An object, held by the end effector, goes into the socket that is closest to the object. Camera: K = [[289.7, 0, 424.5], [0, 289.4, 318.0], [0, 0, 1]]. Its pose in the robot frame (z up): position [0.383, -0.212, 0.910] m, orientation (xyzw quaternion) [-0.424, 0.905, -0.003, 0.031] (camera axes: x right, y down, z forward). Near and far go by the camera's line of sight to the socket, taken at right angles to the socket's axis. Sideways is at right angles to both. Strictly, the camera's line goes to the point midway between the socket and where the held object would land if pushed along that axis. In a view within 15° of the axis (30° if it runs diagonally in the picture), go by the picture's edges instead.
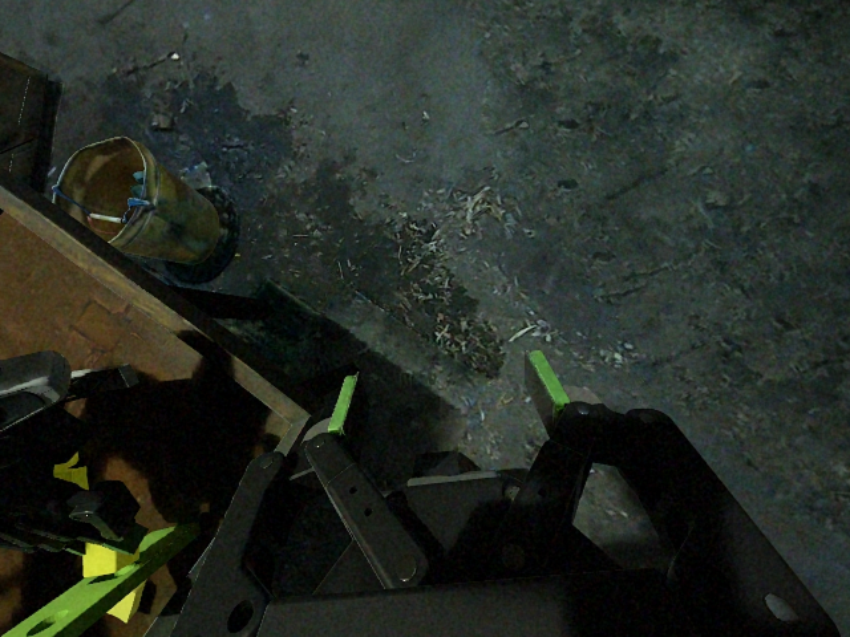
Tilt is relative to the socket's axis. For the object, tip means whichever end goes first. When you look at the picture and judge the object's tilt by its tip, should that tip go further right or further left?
The tip should go further right.

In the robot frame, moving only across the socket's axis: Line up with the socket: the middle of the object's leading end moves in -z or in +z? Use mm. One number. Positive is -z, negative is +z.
6.9

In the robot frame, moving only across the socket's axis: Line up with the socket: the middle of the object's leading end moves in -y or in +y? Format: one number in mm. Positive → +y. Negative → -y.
6.2

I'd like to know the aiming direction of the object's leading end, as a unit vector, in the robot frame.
[-0.88, 0.47, 0.08]

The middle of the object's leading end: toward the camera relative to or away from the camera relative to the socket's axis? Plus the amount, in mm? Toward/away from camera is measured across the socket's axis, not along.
Hard to tell from this view: somewhere between 16.0 mm toward and 1.0 mm away. I'd look again from closer, or from another side.

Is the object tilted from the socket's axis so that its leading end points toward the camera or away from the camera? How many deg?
Toward, 1°
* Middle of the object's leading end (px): [112, 568]
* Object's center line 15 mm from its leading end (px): [112, 552]
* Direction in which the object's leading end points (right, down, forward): [0.19, 0.97, -0.12]
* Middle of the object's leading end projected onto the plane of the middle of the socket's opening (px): [114, 576]
